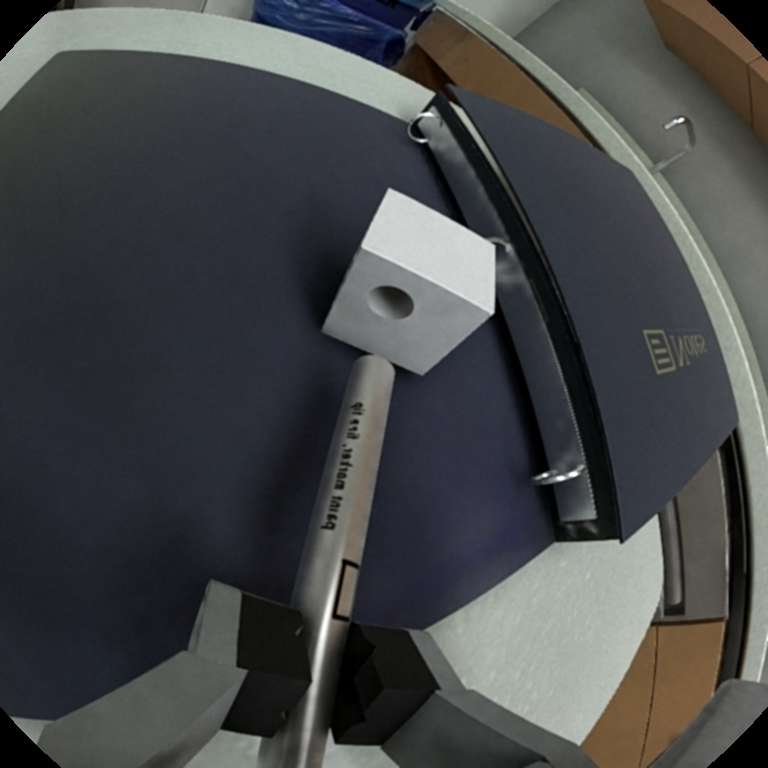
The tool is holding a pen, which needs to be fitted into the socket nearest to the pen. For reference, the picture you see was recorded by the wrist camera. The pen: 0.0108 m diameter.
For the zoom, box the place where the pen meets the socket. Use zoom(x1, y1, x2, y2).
zoom(220, 240, 550, 570)
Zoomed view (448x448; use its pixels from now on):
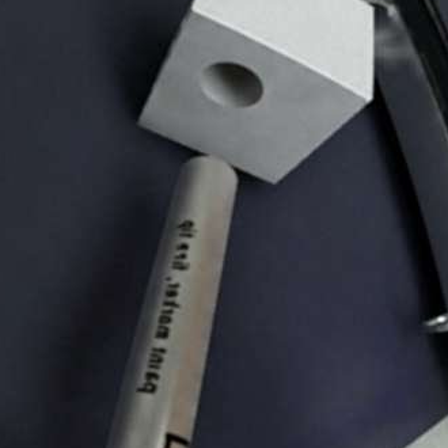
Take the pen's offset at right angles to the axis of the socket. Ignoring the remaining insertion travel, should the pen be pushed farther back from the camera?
No.
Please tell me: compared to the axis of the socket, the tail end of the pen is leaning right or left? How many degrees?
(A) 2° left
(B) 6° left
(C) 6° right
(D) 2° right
D
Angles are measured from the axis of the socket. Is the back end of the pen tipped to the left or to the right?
right
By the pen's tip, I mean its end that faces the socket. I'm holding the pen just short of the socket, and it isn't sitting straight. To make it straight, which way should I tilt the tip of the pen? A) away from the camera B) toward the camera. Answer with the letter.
B
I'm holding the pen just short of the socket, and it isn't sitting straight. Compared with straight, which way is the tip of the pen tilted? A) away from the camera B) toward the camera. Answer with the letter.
A
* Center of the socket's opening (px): (231, 86)
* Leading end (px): (209, 174)
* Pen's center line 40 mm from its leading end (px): (163, 377)
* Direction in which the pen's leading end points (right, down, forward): [0.14, -0.73, 0.66]
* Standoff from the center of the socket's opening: 16.2 mm
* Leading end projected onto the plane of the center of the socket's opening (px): (227, 110)
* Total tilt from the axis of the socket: 13°
